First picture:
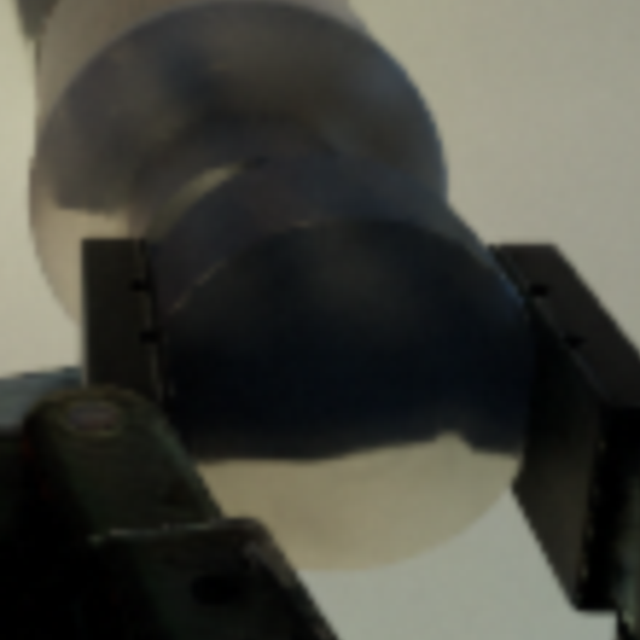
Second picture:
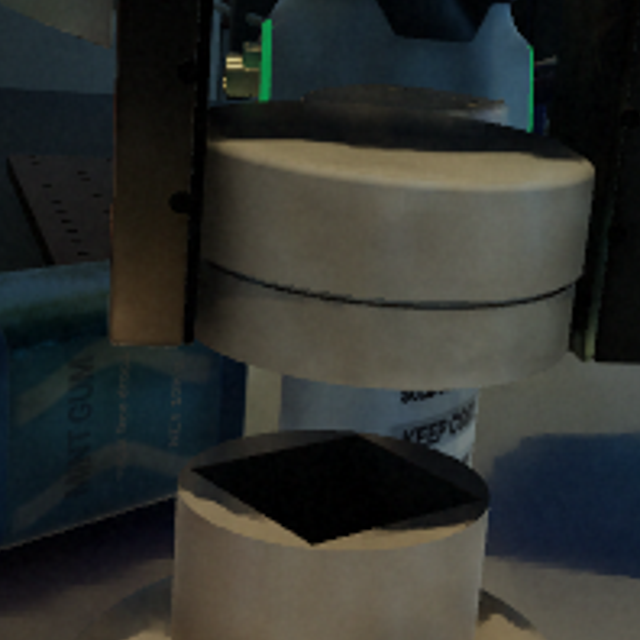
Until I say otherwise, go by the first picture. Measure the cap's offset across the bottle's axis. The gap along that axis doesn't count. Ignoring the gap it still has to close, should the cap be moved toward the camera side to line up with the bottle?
No
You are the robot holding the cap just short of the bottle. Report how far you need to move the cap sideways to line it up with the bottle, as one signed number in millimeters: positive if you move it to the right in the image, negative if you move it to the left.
-4 mm
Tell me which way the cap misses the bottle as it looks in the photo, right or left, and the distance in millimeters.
Right, 4 millimeters
